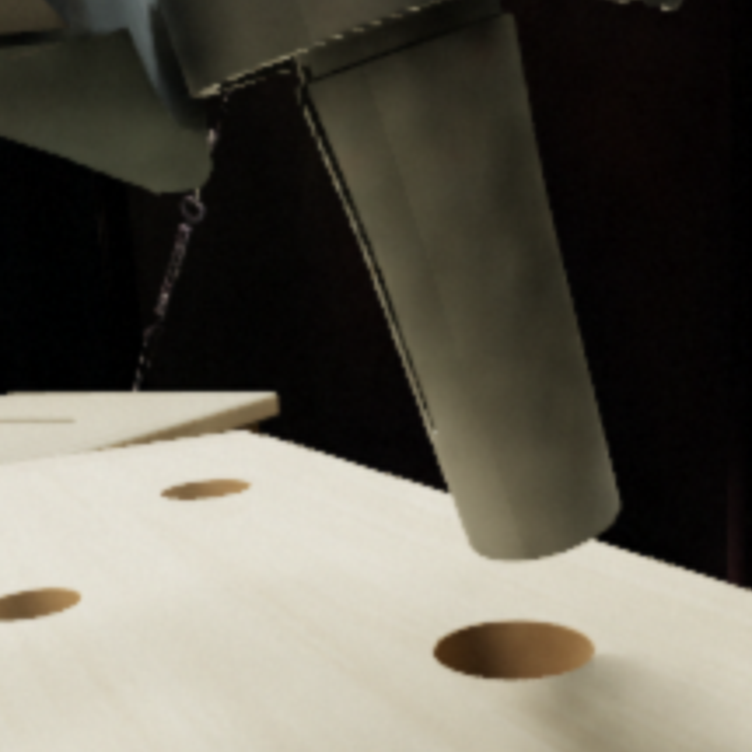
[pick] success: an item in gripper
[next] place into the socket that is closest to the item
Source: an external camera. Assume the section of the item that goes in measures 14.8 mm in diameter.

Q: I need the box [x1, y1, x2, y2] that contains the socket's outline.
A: [434, 620, 593, 680]

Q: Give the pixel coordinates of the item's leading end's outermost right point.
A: (621, 504)

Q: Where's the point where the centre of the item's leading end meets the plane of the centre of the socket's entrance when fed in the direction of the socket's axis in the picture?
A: (548, 657)

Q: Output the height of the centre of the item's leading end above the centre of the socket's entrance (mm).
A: 13.2

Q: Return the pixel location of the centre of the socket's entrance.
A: (513, 648)

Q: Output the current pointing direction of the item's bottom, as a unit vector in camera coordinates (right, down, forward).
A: [0.32, 0.89, 0.32]

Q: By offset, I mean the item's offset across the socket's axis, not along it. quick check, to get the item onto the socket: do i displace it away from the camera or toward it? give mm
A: away from the camera, 2.6 mm

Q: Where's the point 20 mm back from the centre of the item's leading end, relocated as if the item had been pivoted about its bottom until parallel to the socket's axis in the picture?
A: (535, 306)

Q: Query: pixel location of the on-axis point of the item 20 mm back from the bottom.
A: (483, 322)

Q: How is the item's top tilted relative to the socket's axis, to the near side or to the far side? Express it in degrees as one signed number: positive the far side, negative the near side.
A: -11

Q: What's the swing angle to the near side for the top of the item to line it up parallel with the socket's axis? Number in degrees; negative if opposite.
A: -11

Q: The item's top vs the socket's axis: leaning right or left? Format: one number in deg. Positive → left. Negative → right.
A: 13

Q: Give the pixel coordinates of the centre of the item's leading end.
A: (543, 523)
